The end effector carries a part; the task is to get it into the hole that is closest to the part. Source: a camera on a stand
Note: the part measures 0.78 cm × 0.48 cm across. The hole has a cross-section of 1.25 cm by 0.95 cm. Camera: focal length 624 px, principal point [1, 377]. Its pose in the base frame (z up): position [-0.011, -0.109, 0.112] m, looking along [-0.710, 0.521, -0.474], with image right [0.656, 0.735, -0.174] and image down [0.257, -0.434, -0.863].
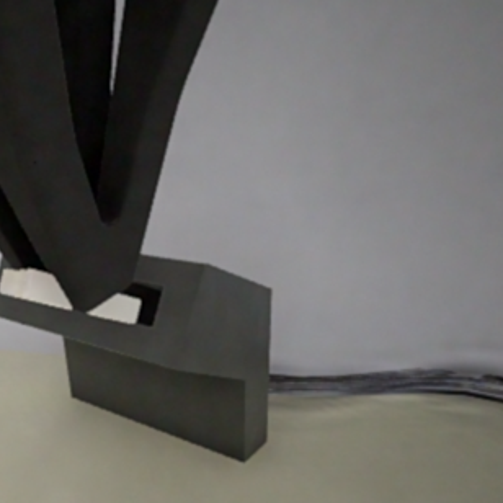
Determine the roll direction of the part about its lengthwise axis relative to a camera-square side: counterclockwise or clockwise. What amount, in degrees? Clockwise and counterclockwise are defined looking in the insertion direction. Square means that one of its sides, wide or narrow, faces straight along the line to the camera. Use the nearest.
3° counterclockwise
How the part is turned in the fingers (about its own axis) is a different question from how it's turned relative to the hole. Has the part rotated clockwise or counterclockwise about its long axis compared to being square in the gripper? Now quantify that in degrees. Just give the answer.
1° counterclockwise
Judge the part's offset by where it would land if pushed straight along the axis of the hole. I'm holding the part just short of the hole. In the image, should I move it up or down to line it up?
up
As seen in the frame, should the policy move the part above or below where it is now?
Above
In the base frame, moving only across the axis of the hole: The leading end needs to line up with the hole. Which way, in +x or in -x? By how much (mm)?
9.2 mm -x
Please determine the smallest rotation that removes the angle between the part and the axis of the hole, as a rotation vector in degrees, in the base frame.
[0, 0, 0]
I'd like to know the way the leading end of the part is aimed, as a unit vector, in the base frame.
[0.00, 0.85, -0.52]
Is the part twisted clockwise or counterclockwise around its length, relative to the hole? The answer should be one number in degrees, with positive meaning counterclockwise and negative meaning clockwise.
1
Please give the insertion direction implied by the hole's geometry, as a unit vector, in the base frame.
[0.00, 0.86, -0.51]
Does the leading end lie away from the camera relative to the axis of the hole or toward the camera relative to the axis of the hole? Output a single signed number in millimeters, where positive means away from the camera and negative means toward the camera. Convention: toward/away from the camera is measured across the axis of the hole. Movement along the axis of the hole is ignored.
-9.2
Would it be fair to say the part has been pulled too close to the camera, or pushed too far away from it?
pulled
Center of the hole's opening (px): [135, 302]
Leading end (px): [122, 309]
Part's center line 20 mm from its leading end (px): [57, 292]
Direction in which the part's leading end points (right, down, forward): [0.72, 0.08, 0.69]
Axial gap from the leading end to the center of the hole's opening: 16.4 mm
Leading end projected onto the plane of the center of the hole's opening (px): [166, 320]
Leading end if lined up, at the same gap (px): [91, 290]
